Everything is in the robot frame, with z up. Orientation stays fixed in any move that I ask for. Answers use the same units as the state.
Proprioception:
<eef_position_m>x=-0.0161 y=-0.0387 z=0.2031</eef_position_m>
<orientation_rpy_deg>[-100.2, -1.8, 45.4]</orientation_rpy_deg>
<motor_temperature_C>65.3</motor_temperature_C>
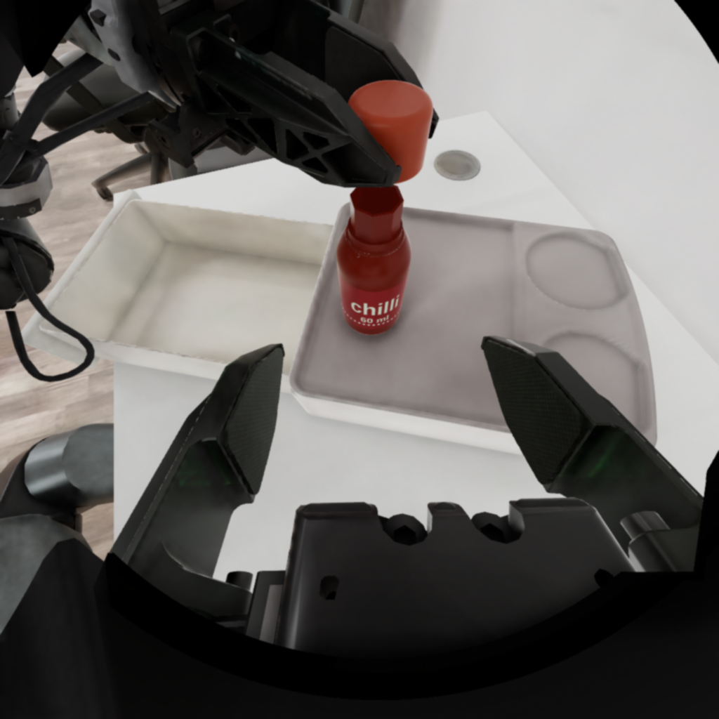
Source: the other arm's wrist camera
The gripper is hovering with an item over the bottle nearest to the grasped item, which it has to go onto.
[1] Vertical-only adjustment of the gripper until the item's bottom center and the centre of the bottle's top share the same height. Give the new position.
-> x=-0.0161 y=-0.0387 z=0.1871
